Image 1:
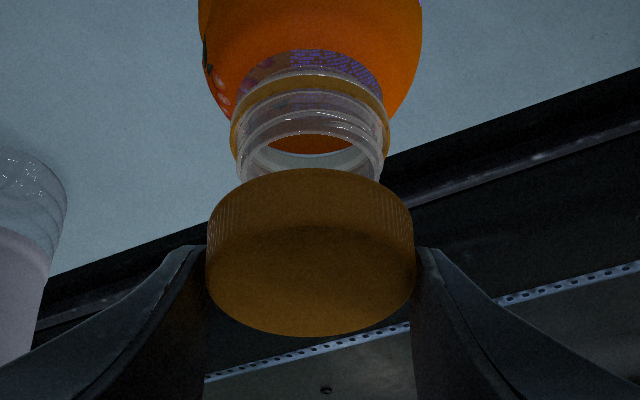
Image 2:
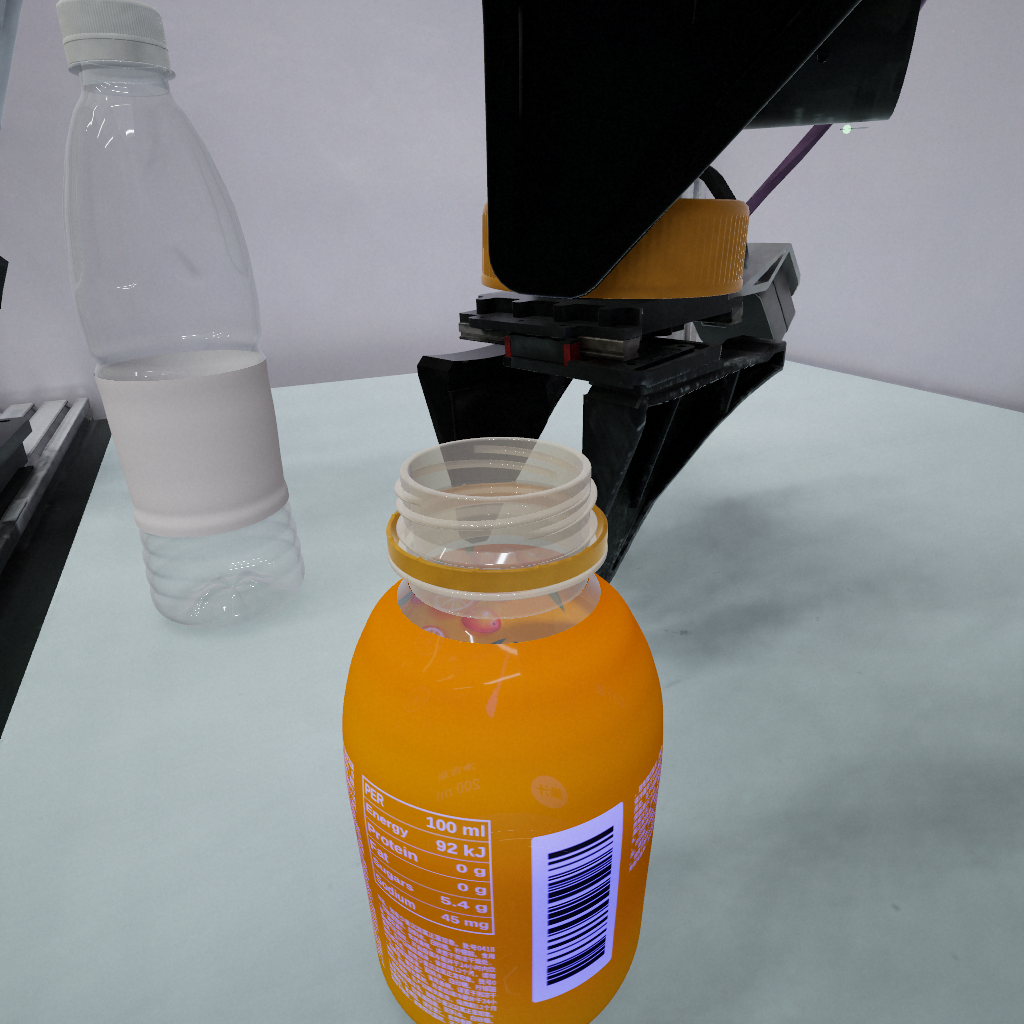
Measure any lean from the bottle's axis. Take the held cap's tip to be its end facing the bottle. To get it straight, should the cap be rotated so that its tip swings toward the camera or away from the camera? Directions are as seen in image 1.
Toward the camera
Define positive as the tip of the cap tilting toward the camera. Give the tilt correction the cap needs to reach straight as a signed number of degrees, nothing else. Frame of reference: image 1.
1.9
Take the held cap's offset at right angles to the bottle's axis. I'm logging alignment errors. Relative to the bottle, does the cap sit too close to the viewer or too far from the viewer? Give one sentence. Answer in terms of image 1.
It sits too close to the viewer.
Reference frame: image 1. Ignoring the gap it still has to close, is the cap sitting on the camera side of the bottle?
Yes
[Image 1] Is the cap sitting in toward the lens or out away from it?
in
